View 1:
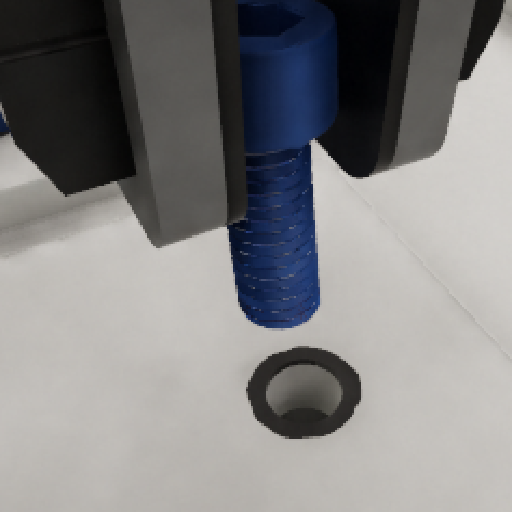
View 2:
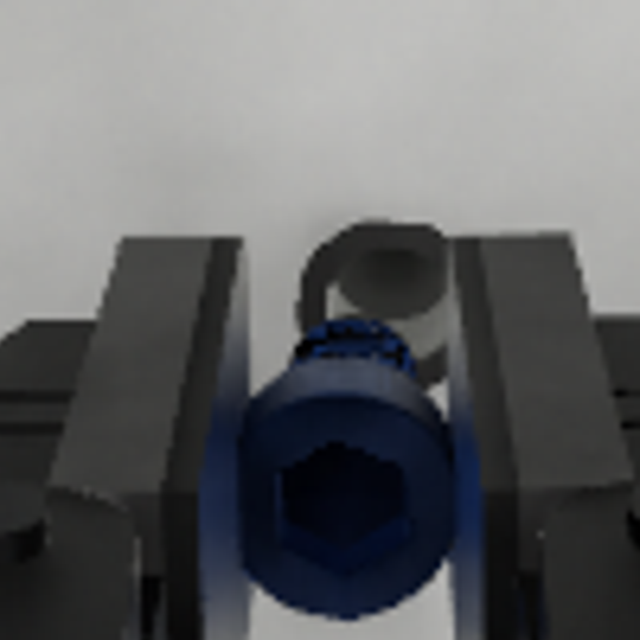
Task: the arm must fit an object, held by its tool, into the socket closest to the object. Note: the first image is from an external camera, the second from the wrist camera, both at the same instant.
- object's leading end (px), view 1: (279, 301)
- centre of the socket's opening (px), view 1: (304, 390)
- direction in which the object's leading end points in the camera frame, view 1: [0.03, 0.79, 0.61]
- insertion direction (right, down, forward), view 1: [-0.01, 0.73, 0.68]
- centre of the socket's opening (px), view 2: (391, 309)
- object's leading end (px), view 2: (351, 377)
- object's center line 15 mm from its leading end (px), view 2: (348, 442)
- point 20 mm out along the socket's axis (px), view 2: (387, 416)
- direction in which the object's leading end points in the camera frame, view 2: [0.00, -0.07, 1.00]
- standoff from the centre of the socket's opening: 15.5 mm
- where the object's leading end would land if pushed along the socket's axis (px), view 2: (357, 296)
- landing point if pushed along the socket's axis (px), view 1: (283, 392)
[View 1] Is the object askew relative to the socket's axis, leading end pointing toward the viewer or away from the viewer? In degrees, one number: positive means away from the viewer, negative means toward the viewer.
-6
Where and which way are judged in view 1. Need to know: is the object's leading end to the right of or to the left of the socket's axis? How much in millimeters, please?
2.4 mm left
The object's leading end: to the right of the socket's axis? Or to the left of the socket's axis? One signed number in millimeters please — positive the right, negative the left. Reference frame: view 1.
-2.4
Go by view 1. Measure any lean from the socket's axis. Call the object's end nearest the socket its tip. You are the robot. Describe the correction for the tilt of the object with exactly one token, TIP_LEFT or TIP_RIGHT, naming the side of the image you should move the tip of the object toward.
TIP_LEFT
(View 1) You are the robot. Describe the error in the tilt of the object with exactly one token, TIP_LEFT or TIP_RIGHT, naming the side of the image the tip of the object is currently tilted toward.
TIP_RIGHT
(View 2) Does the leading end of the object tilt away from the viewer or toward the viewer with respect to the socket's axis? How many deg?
6 degrees away
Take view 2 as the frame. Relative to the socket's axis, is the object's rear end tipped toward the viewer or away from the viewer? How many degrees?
6 degrees toward
